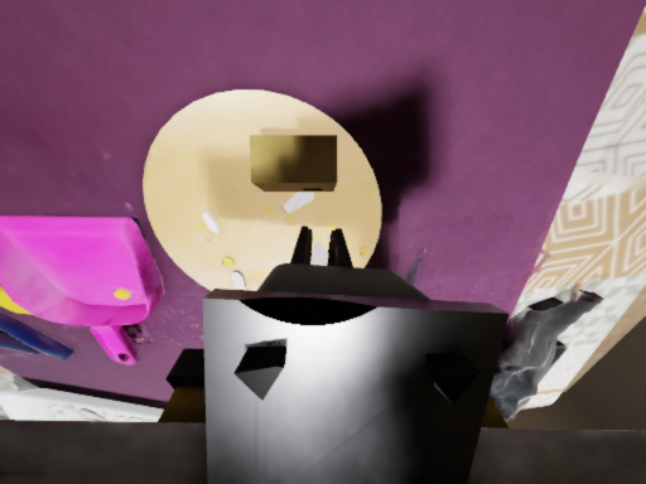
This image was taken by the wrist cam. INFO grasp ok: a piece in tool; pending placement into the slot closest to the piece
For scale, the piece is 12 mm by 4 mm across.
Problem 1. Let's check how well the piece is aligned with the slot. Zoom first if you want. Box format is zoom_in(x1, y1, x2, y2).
zoom_in(230, 140, 380, 290)
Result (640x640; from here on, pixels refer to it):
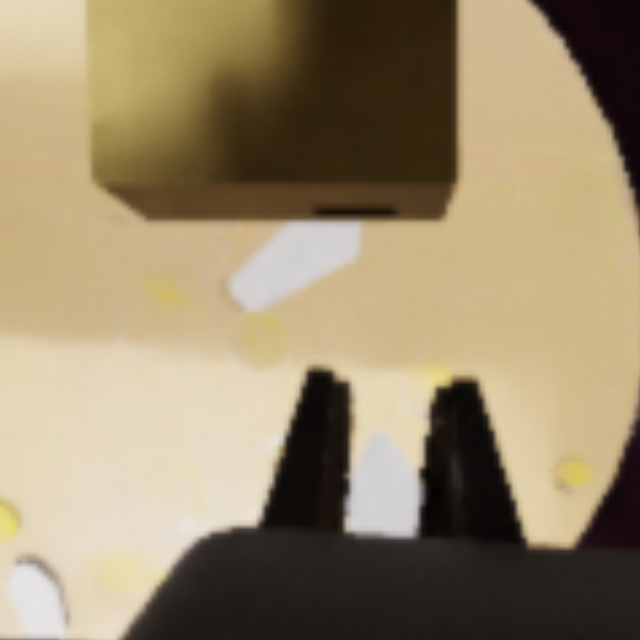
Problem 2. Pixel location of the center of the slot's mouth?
(355, 211)
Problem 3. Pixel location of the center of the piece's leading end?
(379, 431)
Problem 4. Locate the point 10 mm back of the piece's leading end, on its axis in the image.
(381, 495)
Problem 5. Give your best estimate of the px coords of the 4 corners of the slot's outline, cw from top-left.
(312, 207), (398, 207), (397, 214), (315, 215)
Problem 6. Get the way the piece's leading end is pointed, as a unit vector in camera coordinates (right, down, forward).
[-0.04, -1.00, -0.09]
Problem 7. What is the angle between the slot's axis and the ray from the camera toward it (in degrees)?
78
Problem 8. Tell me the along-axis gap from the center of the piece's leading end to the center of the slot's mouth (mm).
36.4
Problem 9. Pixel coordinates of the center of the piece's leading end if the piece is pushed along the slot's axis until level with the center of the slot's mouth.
(376, 192)
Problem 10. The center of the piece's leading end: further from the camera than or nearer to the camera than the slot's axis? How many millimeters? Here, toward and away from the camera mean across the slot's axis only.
Can't tell exactly from this view: probably between 22.0 mm nearer and 4.0 mm nearer. A closer look or another angle would help.
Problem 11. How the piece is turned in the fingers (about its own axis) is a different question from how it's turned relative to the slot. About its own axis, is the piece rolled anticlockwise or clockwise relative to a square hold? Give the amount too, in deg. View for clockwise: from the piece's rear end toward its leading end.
Unclear from this view: somewhere between 14° clockwise and 19° anticlockwise. I'd look again from closer, or from another side.
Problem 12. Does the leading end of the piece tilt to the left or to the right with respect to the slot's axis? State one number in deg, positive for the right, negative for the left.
-2
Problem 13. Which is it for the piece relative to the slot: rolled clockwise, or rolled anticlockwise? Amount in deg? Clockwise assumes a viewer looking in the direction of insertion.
Can't tell exactly from this view: somewhere between 23° clockwise and 10° anticlockwise. A closer look or another angle would help.
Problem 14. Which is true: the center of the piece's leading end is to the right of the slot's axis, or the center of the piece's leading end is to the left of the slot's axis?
right
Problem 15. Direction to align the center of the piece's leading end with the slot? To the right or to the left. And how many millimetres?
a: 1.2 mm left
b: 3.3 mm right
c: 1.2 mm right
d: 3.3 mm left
d
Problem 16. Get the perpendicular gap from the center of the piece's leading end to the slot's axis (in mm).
13.9
